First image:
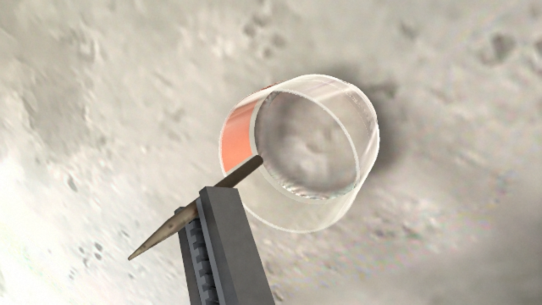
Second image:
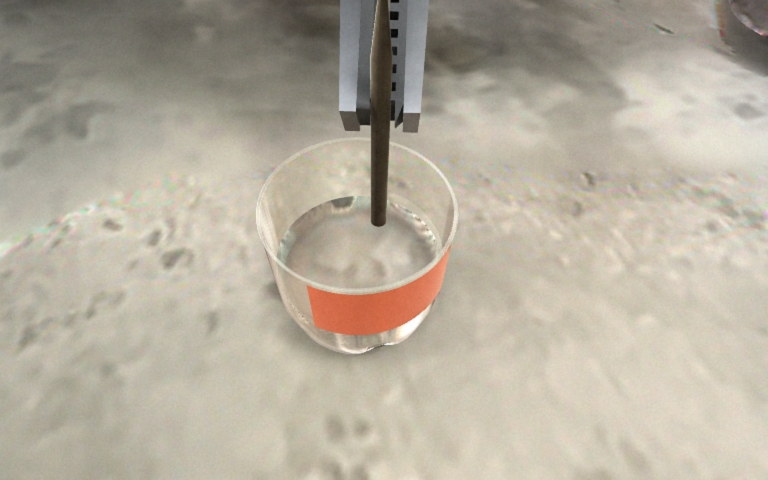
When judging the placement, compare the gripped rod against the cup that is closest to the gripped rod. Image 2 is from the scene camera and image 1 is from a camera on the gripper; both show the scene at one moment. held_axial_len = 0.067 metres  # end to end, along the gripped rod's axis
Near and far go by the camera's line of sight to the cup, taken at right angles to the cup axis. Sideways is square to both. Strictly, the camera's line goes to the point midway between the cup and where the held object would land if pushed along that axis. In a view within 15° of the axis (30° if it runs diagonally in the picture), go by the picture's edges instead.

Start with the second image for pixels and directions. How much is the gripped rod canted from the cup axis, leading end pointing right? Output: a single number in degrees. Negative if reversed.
0

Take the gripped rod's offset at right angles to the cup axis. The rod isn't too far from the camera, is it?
No, it isn't.

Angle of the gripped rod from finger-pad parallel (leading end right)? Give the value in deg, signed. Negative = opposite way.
-1
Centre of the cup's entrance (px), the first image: (282, 165)
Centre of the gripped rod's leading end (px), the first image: (258, 159)
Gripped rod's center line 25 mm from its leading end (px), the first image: (223, 186)
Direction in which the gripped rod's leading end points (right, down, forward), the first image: [0.44, -0.34, 0.83]
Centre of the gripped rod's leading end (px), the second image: (378, 221)
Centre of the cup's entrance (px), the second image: (357, 204)
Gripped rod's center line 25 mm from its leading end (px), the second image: (379, 155)
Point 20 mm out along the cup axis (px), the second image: (356, 154)
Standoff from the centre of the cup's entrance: 1.5 mm
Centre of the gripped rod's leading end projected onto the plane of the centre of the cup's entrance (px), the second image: (378, 224)
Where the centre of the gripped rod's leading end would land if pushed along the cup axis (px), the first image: (260, 158)

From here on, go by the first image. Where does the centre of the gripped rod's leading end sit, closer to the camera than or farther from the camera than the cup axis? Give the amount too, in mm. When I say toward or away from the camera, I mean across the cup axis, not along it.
6.2 mm farther

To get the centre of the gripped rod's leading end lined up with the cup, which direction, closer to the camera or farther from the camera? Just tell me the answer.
Closer
